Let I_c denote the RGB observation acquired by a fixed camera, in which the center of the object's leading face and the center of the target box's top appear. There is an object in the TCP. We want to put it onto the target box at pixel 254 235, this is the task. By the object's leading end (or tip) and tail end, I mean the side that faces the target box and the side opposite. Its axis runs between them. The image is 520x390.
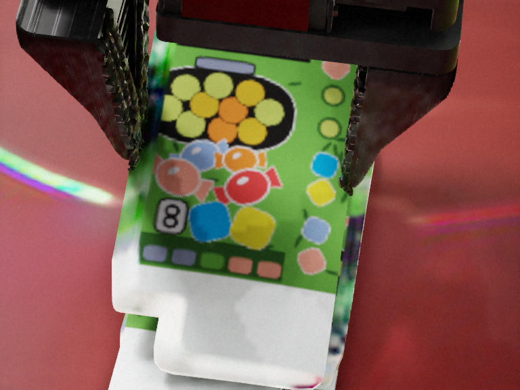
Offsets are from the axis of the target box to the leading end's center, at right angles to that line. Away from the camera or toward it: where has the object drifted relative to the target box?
Away from it

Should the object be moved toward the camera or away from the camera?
toward the camera

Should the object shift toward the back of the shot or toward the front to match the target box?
Toward the front

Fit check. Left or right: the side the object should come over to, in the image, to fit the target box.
Right

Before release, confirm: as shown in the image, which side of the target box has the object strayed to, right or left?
Left

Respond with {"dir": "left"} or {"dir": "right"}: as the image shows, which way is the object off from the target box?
{"dir": "left"}

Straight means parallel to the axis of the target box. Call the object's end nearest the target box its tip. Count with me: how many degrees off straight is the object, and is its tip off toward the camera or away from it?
22 degrees, away from the camera.

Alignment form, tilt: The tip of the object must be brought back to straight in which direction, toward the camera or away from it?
The tip must be brought back 22° toward the camera.
